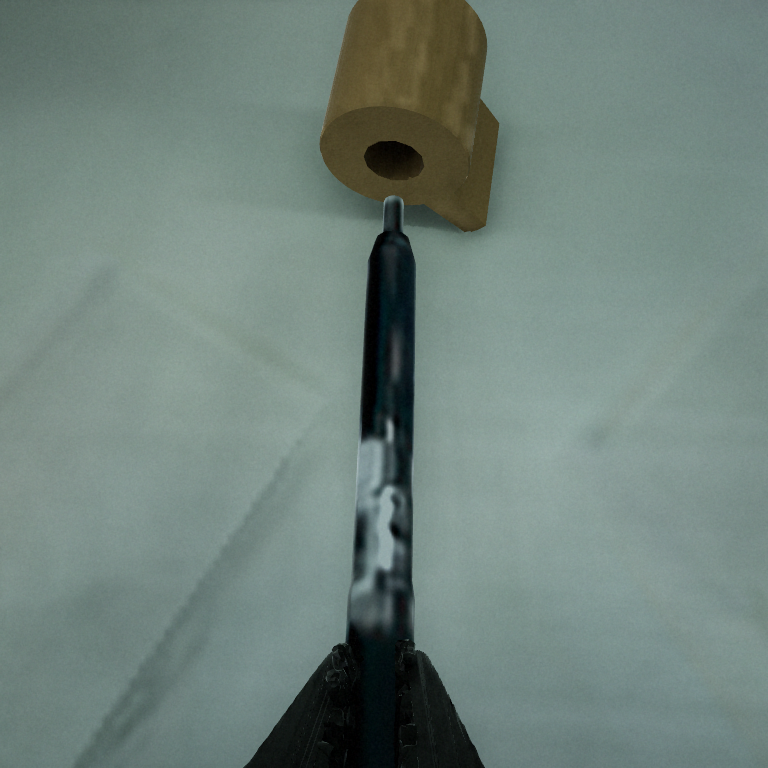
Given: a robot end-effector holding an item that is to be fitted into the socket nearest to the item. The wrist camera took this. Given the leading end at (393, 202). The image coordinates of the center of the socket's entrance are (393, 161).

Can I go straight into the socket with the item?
No. Swing the item's back end 7 degrees left and 10 degrees away from the camera, pivoting on its leading end. Then guide it straight in.
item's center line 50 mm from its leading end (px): (387, 399)
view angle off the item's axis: 47 degrees
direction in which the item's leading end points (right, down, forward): [0.03, -0.90, 0.43]
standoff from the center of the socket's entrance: 10.4 mm
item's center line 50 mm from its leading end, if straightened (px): (355, 409)
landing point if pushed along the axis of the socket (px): (400, 164)
